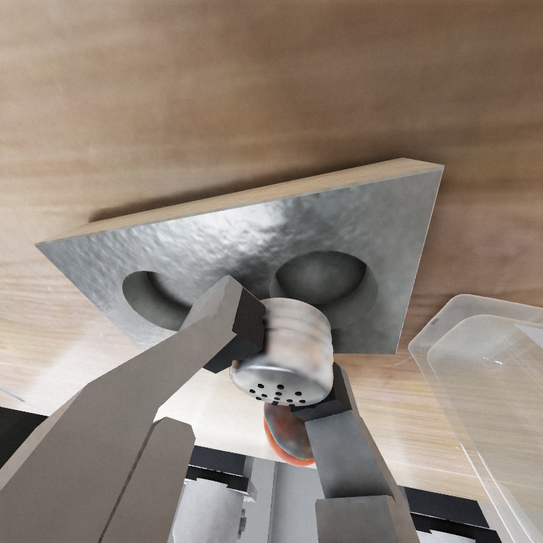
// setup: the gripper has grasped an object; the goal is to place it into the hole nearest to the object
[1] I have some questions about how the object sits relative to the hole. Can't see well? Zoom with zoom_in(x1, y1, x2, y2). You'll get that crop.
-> zoom_in(140, 190, 450, 500)
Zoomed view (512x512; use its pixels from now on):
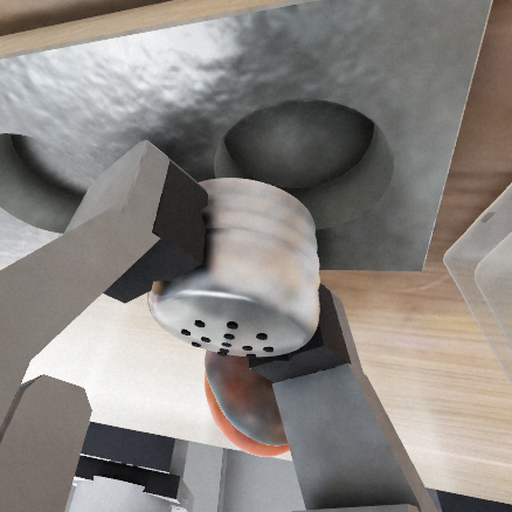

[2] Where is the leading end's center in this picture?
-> (238, 228)

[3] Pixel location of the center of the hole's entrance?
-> (298, 175)

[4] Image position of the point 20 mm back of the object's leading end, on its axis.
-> (228, 328)

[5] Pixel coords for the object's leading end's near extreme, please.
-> (234, 178)

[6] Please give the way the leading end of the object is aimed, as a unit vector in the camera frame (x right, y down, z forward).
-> [0.14, -0.63, 0.77]

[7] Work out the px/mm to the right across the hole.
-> 5.3

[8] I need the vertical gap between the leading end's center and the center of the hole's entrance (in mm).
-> 2.2 mm

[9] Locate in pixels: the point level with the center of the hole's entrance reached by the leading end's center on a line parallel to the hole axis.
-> (239, 220)

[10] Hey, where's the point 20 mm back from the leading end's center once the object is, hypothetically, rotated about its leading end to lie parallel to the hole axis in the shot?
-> (228, 324)

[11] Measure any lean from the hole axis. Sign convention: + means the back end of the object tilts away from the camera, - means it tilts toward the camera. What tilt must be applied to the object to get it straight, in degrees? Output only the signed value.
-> -4.0

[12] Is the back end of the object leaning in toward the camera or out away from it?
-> away

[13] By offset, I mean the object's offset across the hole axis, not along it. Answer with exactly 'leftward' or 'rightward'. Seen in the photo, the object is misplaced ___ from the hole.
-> leftward

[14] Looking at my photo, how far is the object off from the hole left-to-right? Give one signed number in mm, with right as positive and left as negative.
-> -12.1 mm

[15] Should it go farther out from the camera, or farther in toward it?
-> Farther in toward the camera, 14.7 mm.

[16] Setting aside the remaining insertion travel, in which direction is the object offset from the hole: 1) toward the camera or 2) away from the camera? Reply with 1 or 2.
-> 2
